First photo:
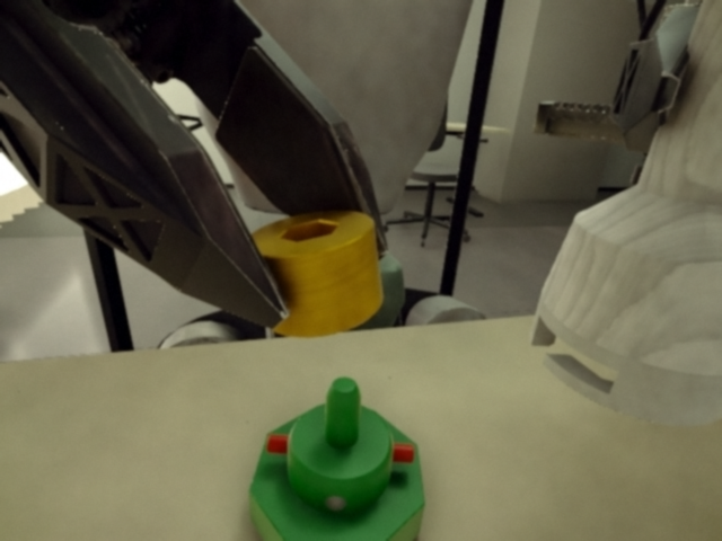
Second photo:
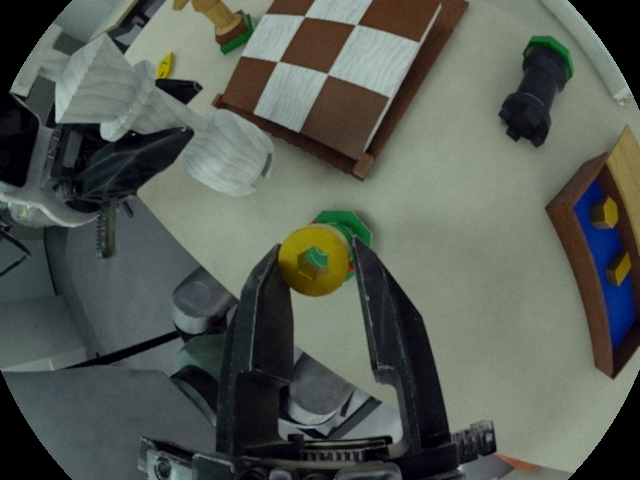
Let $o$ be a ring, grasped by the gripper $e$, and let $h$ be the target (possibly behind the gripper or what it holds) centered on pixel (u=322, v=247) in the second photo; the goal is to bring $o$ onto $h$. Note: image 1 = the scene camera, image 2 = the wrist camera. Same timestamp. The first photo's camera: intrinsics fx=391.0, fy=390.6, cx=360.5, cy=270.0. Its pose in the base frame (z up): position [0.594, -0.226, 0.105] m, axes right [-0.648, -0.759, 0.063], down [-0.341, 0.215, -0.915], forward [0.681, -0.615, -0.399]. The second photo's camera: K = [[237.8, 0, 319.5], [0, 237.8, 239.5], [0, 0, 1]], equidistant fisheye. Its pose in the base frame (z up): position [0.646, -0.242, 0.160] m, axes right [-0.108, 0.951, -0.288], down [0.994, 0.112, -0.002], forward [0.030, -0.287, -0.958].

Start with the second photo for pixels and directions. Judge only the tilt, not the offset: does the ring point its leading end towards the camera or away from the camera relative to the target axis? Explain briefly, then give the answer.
Leading end at (319, 254)
10 mm back along its center line: (315, 259)
If it were straight, that would be at (312, 255)
The difference has a component of 3.2 px towards the camera
At about 2.47 px/mm, that's 3.2 / 2.47 = 1.3 mm
Its tail end leans asin(1.3 / 10) = 7° that way, so its leading end points away from the camera
So: Away

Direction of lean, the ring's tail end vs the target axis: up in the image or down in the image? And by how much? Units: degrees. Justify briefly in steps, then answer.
Leading end at (319, 254)
10 mm back along its center line: (315, 259)
If it were straight, that would be at (312, 255)
The difference has a component of 3.9 px down in the image
At about 2.61 px/mm, that's 3.9 / 2.61 = 1.5 mm
Its tail end leans asin(1.5 / 10) = 9° that way, so its leading end points up in the image
So: 9 degrees down

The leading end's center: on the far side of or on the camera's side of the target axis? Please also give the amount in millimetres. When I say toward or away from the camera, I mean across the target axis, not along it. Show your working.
The second photo: leading end at (319, 254), target at (322, 247)
The first photo: leading end at (323, 303), target at (344, 384)
Let g be the gap along the axis, d the offset away from the second photo's camera, and s the offset downward in the second photo
s ≈ 3.2 mm
In the second photo it looks 1.5 mm out along the axis: 0.28 g + 0.96 d - 0.04 s = 1.5
In the first photo it looks 16.5 mm out along the axis: 0.77 g + 0.53 d + 0.37 s = 16.5
Solving: g = 23.4 mm, d = -5.1 mm
So: 5.1 mm to the camera's side
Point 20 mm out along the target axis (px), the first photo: (348, 313)
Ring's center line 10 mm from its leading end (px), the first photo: (315, 261)
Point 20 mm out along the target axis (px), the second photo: (310, 248)
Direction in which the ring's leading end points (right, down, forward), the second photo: [0.14, -0.13, 0.98]
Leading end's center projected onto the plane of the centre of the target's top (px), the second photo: (332, 251)
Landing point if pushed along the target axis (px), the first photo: (321, 389)
